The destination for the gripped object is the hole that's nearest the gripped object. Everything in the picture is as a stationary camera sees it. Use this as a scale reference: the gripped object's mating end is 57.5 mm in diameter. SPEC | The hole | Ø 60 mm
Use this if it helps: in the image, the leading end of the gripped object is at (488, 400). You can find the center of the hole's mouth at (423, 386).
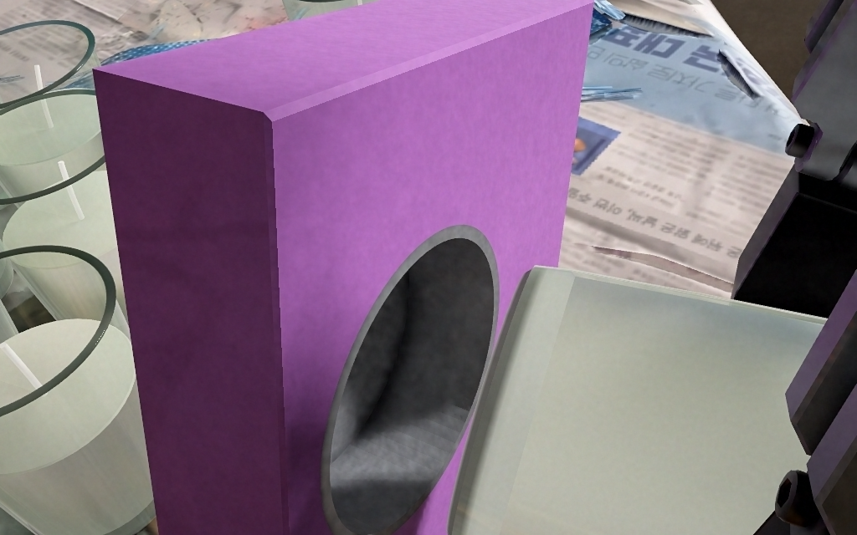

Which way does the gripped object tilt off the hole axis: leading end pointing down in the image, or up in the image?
down

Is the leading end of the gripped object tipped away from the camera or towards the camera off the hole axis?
towards

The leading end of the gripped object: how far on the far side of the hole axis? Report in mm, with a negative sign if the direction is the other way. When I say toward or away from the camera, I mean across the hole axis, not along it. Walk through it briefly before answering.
Leading end at (488, 400), hole at (423, 386)
Gap along the axis ≈ 14.6 mm
Pushed straight in, it lands at (421, 374)
Its miss has a component of 6.3 px towards the camera
Scale that way ≈ 2.07 px/mm
Offset = 6.3 / 2.07 = 3.0 mm
Answer: -3.0
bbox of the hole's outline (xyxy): [329, 238, 494, 533]
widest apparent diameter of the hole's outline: 315 px
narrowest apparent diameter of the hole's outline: 125 px
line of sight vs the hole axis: 67 degrees
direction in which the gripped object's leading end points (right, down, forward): [-0.94, -0.27, 0.18]
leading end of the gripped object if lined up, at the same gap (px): (489, 413)
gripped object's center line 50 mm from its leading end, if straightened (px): (769, 510)
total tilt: 16 degrees
